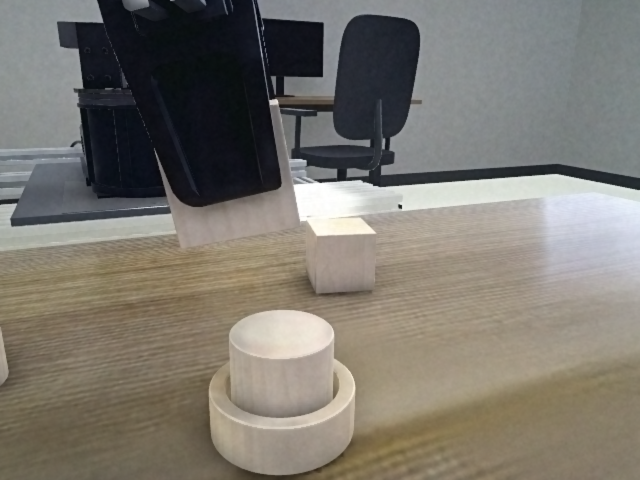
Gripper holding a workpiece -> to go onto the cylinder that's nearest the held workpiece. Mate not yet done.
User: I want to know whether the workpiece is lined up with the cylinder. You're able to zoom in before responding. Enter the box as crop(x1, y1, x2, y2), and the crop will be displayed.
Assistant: crop(90, 120, 390, 420)
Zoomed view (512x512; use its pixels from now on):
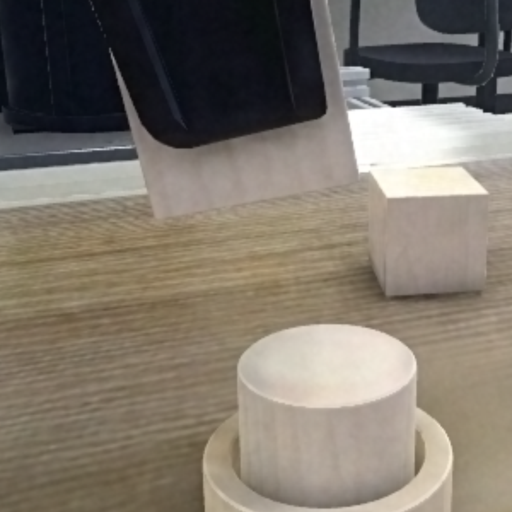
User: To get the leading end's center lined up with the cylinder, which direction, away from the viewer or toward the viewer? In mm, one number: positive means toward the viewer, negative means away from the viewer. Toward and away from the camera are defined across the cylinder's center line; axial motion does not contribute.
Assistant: 4.1
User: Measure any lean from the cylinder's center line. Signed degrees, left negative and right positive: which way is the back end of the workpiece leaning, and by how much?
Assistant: -10°
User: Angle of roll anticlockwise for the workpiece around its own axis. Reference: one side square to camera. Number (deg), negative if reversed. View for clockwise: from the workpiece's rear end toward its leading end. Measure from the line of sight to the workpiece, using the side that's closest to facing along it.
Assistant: -6
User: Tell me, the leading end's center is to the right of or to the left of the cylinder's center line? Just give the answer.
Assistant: Left
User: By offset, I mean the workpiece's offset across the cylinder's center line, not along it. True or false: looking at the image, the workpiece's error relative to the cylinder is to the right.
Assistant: False
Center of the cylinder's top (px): (327, 359)
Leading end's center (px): (263, 174)
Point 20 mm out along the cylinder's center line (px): (326, 244)
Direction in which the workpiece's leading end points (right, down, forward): [0.16, 0.94, 0.31]
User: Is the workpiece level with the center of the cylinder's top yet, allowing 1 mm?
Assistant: No
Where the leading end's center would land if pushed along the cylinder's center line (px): (268, 350)
